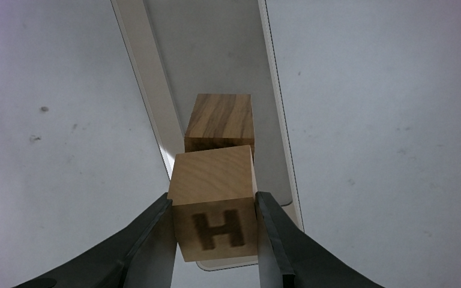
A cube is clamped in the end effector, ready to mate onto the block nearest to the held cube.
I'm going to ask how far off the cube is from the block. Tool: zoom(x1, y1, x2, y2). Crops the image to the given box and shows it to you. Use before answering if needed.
zoom(130, 110, 270, 250)
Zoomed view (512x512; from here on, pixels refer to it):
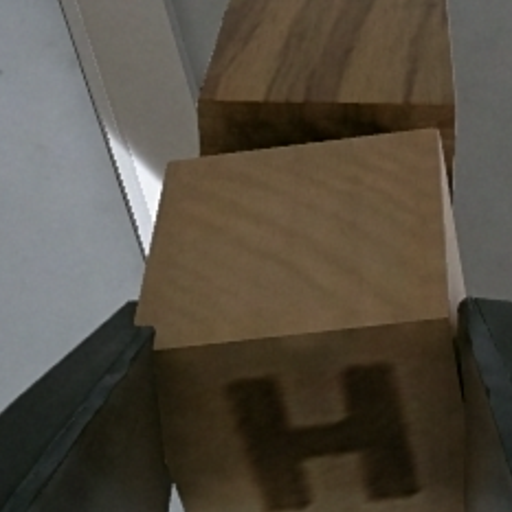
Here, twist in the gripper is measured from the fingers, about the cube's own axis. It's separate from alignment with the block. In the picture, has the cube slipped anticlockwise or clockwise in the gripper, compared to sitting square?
anticlockwise
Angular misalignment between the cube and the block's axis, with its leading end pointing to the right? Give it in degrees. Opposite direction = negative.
-2
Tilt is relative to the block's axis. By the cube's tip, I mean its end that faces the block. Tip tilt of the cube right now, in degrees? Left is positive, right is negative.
+2°
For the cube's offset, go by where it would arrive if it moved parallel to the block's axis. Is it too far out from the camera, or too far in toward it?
Too far out from the camera, 0.8 mm.
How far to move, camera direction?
0.8 mm toward the camera.
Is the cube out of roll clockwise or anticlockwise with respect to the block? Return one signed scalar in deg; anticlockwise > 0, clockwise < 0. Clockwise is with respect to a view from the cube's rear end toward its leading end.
9
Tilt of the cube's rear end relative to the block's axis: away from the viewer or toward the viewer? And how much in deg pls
Away, 10°
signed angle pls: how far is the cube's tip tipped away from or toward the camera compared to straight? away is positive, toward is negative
-10°
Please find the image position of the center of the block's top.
(326,216)
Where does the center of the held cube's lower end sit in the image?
(325,247)
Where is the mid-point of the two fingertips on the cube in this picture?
(315,282)
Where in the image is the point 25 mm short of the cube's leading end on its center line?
(316,411)
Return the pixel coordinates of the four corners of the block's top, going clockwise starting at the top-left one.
(194,98), (458,103), (449,325), (205,320)
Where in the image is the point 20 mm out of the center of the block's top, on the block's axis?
(317,309)
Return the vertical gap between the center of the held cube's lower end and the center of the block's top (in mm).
5.7 mm
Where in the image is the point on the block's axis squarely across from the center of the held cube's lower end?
(324,240)
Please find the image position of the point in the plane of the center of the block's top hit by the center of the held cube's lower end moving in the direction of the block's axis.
(327,222)
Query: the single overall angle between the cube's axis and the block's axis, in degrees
10°
